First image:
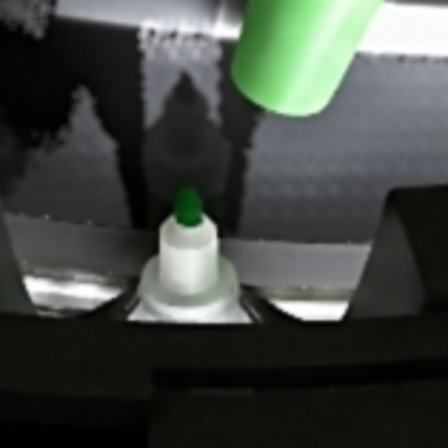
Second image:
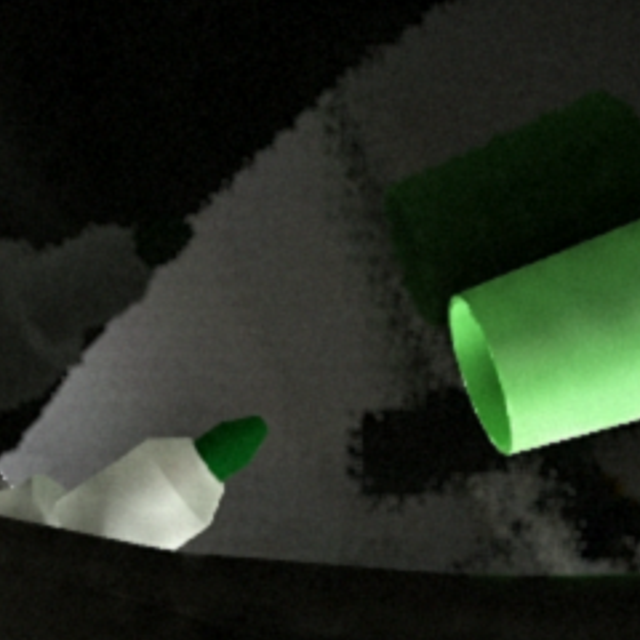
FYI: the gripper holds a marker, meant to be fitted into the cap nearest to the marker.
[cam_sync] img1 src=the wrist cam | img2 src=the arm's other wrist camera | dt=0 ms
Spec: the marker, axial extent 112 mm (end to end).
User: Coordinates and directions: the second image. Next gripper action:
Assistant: Swing the marker's rear end 16.2° toward the top of the picture and 4.9° toward the viewer, pivoting on its leading end. Shift the marker 2.2 mm toward the bottom of the picture and 10.5 mm away from the viewer. Then slide it straight in.
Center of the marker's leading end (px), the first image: (188, 189)
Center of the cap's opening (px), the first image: (281, 81)
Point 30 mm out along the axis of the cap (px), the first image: (226, 211)
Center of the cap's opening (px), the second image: (479, 375)
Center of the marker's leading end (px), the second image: (264, 422)
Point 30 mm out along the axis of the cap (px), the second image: (174, 478)
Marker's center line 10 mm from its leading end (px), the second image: (170, 488)
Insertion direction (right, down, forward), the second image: [0.94, -0.32, -0.10]
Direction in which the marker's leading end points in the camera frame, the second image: [0.80, -0.57, -0.18]
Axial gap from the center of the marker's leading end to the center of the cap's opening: 20.4 mm
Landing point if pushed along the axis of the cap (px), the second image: (497, 342)
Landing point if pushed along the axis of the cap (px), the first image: (223, 94)
